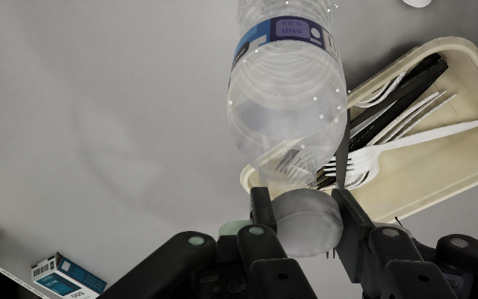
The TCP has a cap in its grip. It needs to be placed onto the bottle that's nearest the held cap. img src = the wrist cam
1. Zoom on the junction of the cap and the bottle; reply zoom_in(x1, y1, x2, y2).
zoom_in(200, 100, 370, 270)
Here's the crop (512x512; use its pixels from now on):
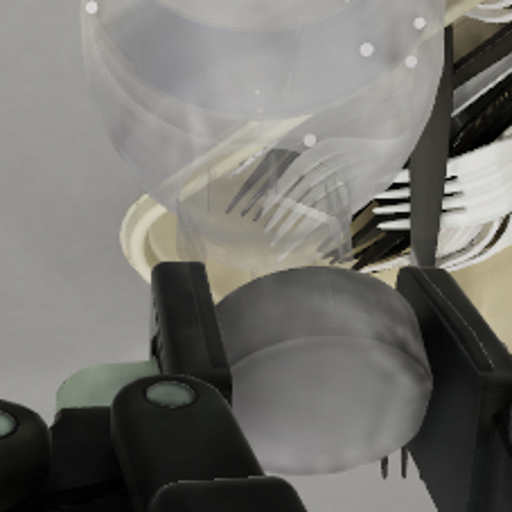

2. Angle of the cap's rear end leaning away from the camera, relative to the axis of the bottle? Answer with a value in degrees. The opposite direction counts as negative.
0

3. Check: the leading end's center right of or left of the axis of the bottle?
right

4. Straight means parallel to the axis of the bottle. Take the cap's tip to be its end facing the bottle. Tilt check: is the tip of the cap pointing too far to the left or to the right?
left

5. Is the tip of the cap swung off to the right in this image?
No.

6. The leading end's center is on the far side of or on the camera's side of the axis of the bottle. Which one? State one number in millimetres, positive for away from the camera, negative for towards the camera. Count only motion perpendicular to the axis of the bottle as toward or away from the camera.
6

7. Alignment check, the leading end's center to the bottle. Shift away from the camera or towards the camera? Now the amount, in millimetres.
towards, 6 mm
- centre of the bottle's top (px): (263, 257)
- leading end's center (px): (305, 338)
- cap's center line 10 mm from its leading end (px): (315, 399)
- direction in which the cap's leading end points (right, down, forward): [-0.02, -0.66, 0.75]
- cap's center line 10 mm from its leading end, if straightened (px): (308, 399)
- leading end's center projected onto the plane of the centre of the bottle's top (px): (302, 285)
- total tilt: 5°
